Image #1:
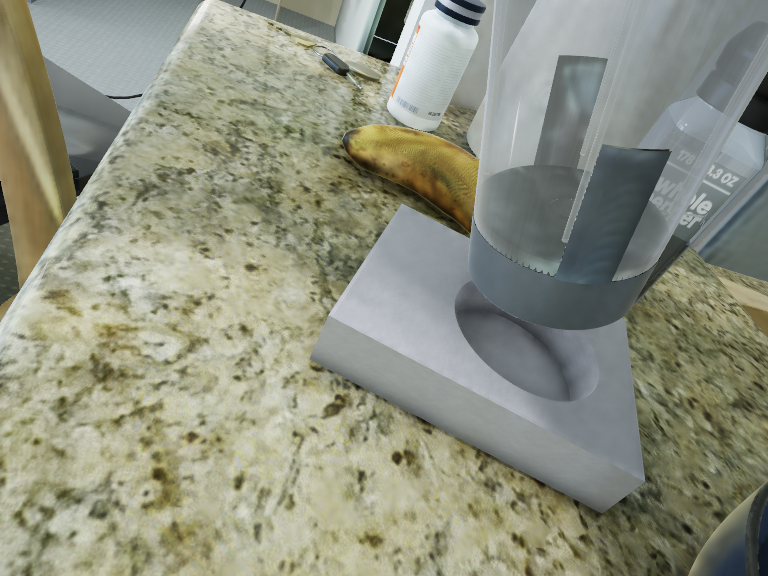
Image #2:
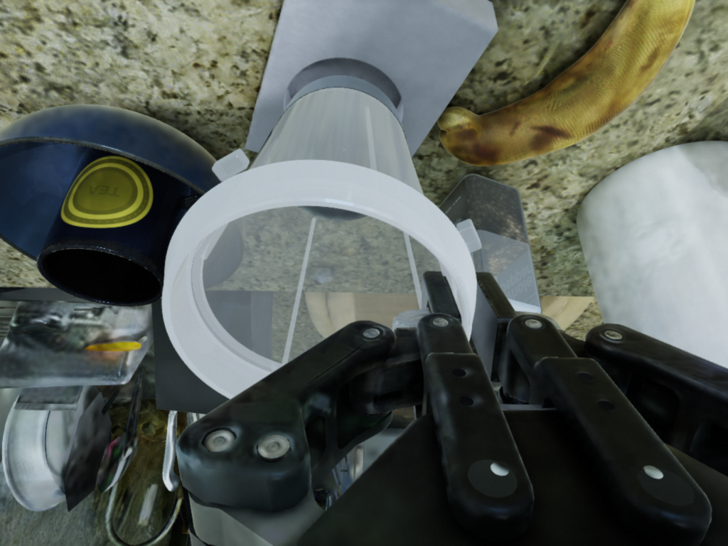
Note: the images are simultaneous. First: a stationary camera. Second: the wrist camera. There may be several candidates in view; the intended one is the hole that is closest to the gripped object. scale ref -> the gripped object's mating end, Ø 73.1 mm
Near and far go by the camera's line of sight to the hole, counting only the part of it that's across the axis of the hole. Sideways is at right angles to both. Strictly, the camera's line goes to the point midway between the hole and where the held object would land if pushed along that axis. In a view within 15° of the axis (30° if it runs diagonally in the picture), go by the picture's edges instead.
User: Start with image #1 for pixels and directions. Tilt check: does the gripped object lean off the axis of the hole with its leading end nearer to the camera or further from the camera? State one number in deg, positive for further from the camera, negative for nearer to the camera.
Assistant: 11
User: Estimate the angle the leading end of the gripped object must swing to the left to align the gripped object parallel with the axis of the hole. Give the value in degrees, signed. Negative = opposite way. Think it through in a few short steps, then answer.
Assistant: Leading end at [549, 273]
50 mm back along its center line: [582, 168]
If it were straight, that would be at [623, 176]
The difference has a component of 36.0 px to the left
At about 2.75 px/mm, that's 36.0 / 2.75 = 13.1 mm
Its tail end leans asin(13.1 / 50) = 15° that way, so its leading end points to the right
Answer: 15
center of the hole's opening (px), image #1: [527, 333]
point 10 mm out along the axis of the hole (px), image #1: [538, 319]
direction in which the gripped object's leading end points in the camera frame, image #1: [-0.04, 0.75, 0.66]
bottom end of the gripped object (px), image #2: [342, 137]
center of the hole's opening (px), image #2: [343, 112]
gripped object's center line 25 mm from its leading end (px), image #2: [340, 155]
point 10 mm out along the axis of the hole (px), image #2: [342, 123]
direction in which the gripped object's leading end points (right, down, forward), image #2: [0.01, -0.62, 0.79]
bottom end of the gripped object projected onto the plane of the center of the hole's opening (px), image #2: [345, 99]
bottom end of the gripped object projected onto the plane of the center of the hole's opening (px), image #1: [508, 327]
